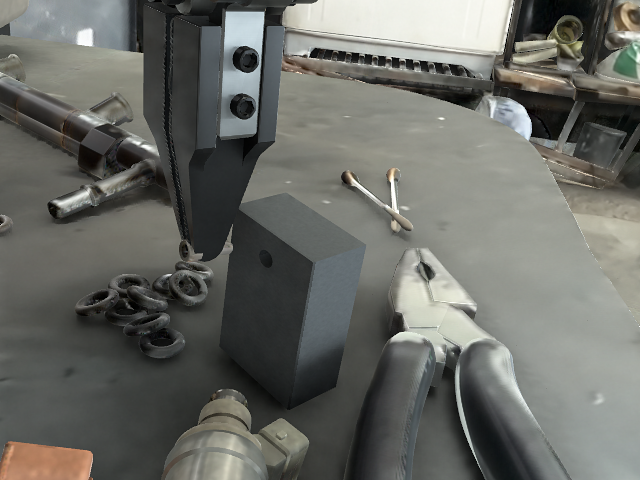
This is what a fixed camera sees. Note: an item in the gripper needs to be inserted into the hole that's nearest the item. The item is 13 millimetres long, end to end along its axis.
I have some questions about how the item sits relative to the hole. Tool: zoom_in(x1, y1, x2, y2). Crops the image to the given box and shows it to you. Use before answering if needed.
zoom_in(160, 140, 310, 290)
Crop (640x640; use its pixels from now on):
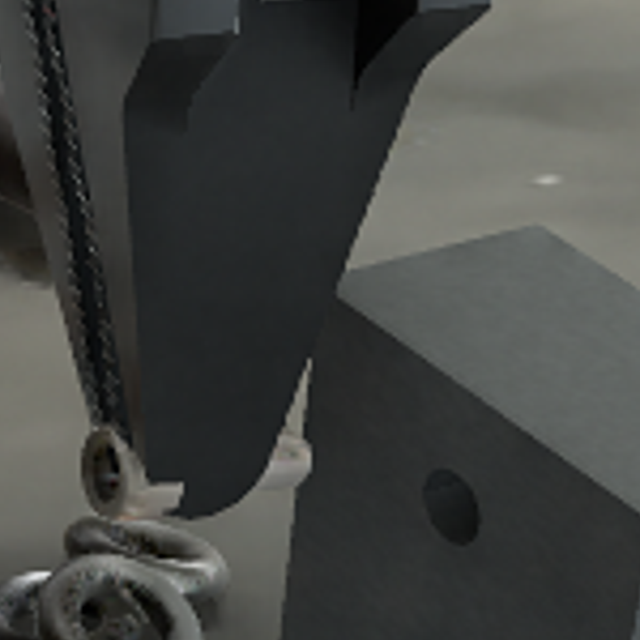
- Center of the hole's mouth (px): (451, 507)
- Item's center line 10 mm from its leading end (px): (155, 467)

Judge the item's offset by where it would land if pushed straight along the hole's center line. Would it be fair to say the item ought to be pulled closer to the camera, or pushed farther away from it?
pushed

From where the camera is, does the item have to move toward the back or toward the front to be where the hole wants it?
back
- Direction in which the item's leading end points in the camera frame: [0.77, -0.05, 0.63]
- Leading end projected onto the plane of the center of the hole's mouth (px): (487, 402)

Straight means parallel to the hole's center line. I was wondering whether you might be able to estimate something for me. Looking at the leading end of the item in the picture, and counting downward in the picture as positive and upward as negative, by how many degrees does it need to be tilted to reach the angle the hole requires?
-10°

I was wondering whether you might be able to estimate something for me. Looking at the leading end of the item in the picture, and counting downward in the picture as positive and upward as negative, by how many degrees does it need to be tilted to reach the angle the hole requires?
-10°
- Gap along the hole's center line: 14.8 mm
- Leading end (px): (299, 457)
